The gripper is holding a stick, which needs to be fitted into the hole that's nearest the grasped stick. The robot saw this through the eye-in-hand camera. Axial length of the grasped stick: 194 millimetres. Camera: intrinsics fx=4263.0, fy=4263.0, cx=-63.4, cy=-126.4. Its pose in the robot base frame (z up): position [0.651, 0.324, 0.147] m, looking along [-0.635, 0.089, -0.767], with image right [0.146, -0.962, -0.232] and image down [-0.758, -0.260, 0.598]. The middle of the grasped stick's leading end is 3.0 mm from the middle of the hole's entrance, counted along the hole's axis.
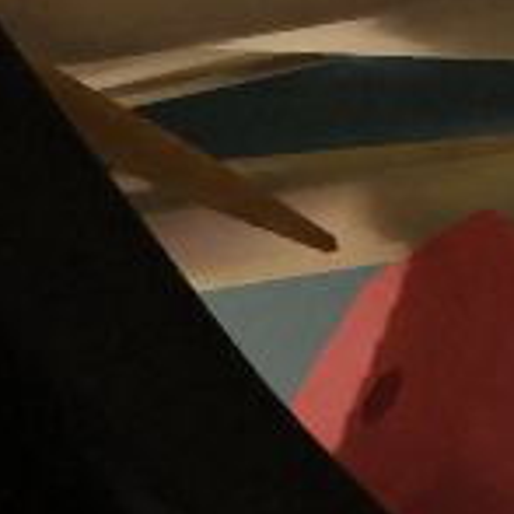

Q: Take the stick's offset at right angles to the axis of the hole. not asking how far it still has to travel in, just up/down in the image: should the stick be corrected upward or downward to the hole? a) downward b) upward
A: a

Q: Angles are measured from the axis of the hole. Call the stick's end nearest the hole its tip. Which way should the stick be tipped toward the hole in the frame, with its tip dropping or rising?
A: dropping

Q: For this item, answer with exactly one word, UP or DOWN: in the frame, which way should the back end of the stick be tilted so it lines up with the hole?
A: UP

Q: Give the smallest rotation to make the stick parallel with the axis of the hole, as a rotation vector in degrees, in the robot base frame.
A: [-8, 4, -1]

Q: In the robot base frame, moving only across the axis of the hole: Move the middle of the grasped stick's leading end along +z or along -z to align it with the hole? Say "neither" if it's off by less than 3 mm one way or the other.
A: +z

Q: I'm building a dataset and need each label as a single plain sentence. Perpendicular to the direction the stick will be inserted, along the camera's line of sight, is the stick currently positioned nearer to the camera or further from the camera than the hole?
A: It is positioned further from the camera.

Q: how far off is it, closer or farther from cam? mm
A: farther, 3.1 mm

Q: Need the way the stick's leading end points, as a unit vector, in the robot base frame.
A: [-0.43, -0.88, -0.19]

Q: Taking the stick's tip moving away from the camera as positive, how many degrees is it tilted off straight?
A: 6°

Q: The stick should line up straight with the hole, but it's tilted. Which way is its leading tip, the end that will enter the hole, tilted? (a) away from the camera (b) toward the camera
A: a

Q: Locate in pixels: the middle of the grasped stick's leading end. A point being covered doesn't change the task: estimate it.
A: [338, 249]

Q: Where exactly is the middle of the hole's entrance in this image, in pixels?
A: [381, 396]

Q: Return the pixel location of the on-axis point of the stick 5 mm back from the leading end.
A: [220, 189]

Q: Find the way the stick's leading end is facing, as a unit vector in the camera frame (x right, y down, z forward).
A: [0.83, 0.44, 0.34]

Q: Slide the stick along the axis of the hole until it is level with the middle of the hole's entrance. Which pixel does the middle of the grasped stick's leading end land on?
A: [407, 295]

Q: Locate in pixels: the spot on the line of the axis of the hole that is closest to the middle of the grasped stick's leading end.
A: [311, 349]
